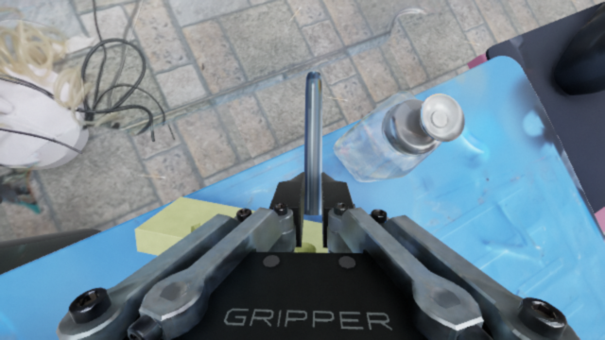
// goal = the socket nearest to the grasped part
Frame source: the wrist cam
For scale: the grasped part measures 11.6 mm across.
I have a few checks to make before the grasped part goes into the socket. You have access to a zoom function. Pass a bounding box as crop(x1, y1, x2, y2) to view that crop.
crop(230, 140, 370, 280)
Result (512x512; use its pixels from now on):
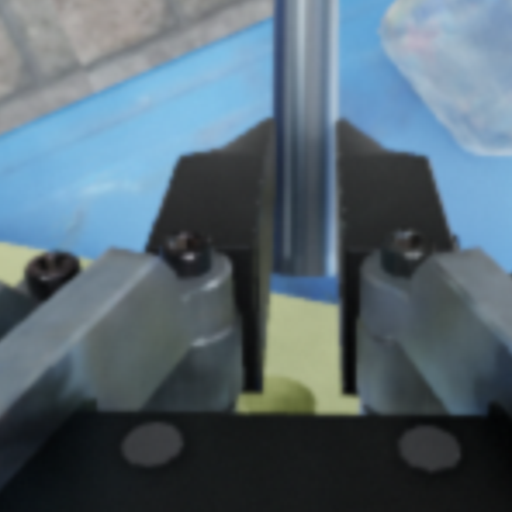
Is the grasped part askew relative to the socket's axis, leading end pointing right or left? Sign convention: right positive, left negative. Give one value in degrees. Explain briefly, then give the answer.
Leading end at (304, 272)
30 mm back along its center line: (305, 99)
If it were straight, that would be at (333, 110)
The difference has a component of 30.3 px left
At about 5.96 px/mm, that's 30.3 / 5.96 = 5.1 mm
Its rear end leans asin(5.1 / 30) = 10° that way, so its leading end points right
So: 10
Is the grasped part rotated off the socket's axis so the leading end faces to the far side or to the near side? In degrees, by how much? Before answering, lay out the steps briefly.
If it were straight, the grasped part would be seen about 60° from end-on
It's seen about 82° from end-on
Its rear end leans 82 - 60 = 22° to the far side, so its leading end points to the near side
So: near side, 22°
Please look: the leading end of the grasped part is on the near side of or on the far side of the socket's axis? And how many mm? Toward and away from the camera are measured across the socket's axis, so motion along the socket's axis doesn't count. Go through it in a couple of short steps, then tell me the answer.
Leading end at (304, 272), socket at (279, 399)
Gap along the axis ≈ 27.2 mm
Pushed straight in, it lands at (281, 400)
Its miss has a component of 0.4 px to the near side
Scale that way ≈ 3.53 px/mm
Offset = 0.4 / 3.53 = 0.1 mm
So: near side, 0.1 mm
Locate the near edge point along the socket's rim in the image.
(274, 424)
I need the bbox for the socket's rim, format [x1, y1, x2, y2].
[242, 375, 316, 425]
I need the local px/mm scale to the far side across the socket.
3.5
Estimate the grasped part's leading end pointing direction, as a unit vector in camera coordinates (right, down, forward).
[-0.01, 1.00, -0.05]
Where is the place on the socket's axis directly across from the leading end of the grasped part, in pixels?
(302, 271)
